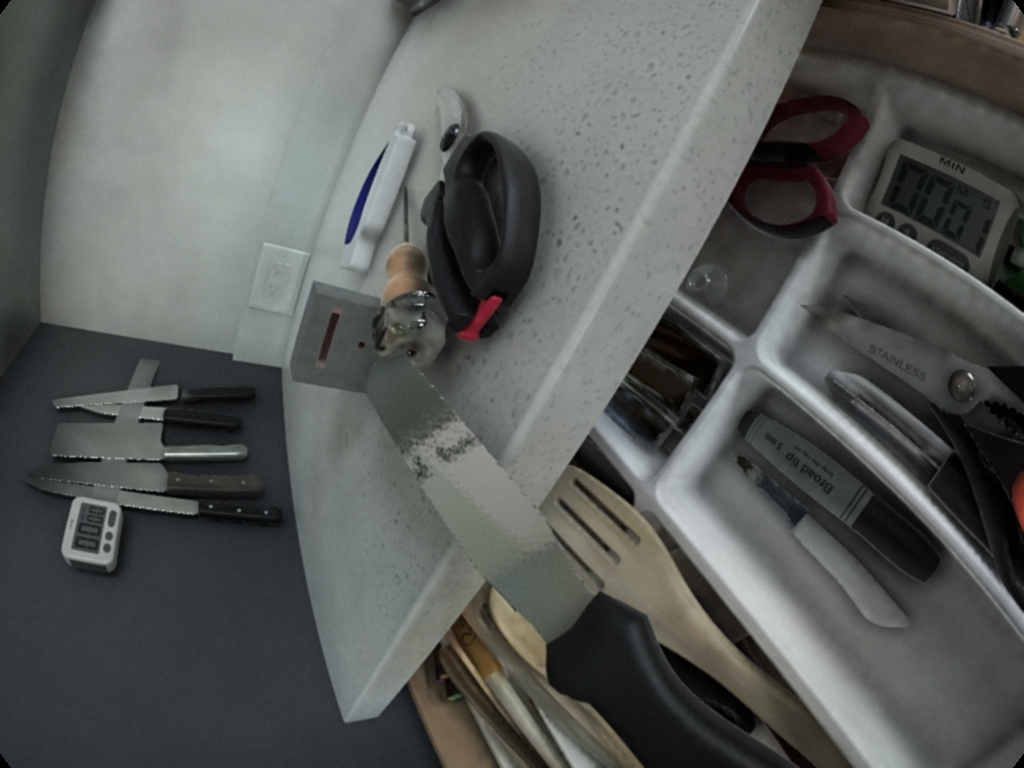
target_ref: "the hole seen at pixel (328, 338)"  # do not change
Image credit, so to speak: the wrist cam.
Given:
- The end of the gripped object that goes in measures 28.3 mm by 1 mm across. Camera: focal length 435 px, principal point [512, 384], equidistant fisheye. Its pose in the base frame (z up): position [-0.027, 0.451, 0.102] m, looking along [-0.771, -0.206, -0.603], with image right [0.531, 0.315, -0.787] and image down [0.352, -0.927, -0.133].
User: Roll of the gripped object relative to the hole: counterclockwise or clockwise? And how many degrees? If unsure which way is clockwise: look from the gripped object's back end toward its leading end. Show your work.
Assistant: Across its leading end, its midline runs from [368, 374] to [386, 349]
Matched to the hole, that would run from [372, 375] to [382, 348]
So it's rolled about 18° clockwise
Answer: clockwise, 18°
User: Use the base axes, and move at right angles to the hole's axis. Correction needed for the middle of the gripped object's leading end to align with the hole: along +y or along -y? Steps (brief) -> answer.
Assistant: Move right ≈ -19.0 mm, along [0.08, 0.60, -0.80]
Move farther from the camera ≈ 3.6 mm, along [-0.10, -0.79, -0.60]
y: -19.0 × 0.6 + 3.6 × -0.79 = -14.2 mm
Answer: -y
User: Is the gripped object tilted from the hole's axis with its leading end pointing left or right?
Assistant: left
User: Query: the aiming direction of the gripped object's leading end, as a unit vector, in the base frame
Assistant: [-0.97, 0.18, 0.13]
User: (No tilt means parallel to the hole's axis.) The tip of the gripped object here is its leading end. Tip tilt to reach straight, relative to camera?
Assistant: 7° away from the camera.
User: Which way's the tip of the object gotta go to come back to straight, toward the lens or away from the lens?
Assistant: Away
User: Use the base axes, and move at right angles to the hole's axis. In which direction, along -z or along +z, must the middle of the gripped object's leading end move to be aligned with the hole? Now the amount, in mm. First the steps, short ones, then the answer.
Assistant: Move right ≈ -19.0 mm, along [0.08, 0.60, -0.80]
Move farther from the camera ≈ 3.6 mm, along [-0.10, -0.79, -0.60]
z: -19.0 × -0.8 + 3.6 × -0.6 = 13.0 mm
Answer: +z, 13.0 mm
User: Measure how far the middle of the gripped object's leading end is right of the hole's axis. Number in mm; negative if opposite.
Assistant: 19.0
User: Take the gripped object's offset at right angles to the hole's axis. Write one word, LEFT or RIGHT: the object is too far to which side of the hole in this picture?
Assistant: RIGHT
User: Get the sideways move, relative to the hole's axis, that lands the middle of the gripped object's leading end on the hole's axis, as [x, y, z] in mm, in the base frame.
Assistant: [-1.8, -14.2, 13.0]
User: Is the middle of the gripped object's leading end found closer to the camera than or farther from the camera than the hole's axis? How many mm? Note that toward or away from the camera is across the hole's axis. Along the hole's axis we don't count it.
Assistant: closer, 3.6 mm
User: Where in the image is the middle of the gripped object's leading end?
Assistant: [377, 361]
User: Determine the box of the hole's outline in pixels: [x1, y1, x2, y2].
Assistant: [317, 312, 340, 362]
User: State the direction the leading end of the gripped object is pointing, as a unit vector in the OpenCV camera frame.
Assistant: [-0.56, -0.53, 0.63]
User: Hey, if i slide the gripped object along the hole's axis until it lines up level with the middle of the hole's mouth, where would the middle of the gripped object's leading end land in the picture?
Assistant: [354, 320]
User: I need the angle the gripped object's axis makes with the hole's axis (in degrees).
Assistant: 8°
